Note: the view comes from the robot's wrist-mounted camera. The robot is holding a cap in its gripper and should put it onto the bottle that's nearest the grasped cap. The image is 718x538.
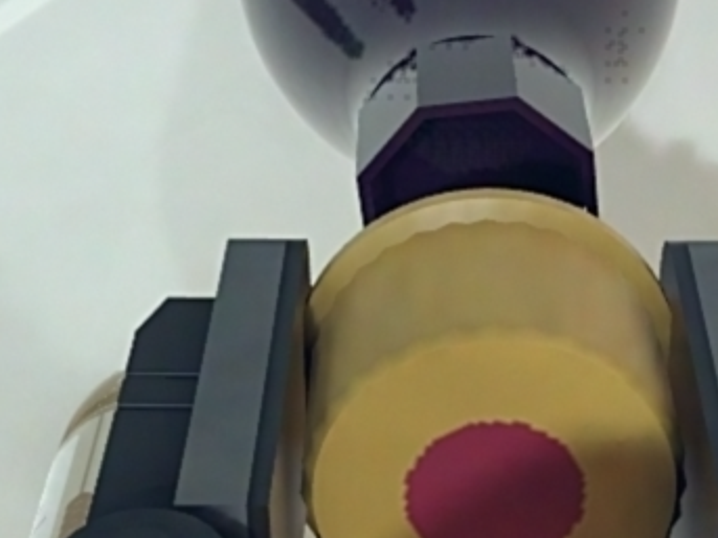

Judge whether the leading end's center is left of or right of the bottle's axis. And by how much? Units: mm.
left, 0.3 mm

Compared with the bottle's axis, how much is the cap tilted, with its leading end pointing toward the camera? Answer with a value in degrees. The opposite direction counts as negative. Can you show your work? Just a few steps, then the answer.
Leading end at x=486, y=360
10 mm back along its center line: x=490, y=424
If it were straight, that would be at x=489, y=425
The difference has a component of 0.9 px toward the camera
At about 10.13 px/mm, that's 0.9 / 10.13 = 0.1 mm
Its tail end leans asin(0.1 / 10) = 1° that way, so its leading end points away from the camera
Answer: -1

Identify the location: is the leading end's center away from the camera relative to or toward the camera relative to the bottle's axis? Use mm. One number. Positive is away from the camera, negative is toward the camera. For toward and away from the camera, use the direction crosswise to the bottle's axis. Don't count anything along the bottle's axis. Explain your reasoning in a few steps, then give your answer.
Leading end at x=486, y=360, bottle at x=480, y=210
Gap along the axis ≈ 32.9 mm
Pushed straight on, it lands at x=475, y=188
Its miss has a component of 21.7 px toward the camera
Scale that way ≈ 8.7 px/mm
Offset = 21.7 / 8.7 = 2.5 mm
Answer: -2.5

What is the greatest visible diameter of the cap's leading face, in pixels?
381 px

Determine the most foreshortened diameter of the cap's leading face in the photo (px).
324 px

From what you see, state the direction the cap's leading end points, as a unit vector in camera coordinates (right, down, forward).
[-0.04, -0.50, 0.87]

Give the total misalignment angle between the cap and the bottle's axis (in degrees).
1°
